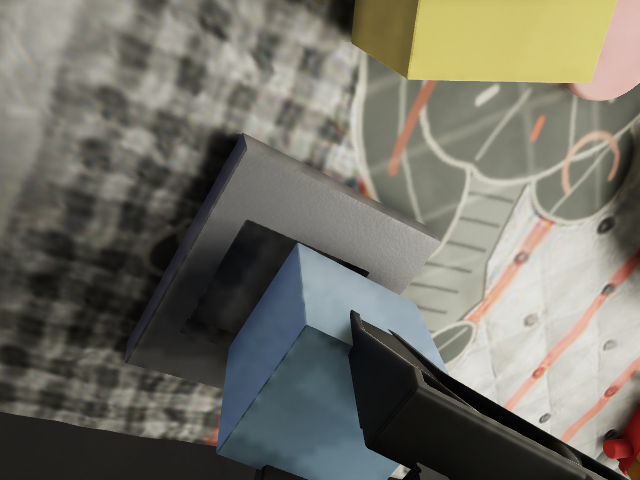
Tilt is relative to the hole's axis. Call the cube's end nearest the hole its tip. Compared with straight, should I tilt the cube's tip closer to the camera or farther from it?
Closer to the camera.
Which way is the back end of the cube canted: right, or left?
It's canted left.
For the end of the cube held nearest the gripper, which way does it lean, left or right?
left
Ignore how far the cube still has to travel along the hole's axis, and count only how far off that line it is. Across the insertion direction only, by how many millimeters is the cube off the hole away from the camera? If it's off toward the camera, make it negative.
+14.5 mm
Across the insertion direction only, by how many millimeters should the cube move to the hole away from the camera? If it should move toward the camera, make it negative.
-14.5 mm
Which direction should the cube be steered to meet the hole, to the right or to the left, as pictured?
It should be steered to the left.
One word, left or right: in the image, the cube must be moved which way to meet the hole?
left
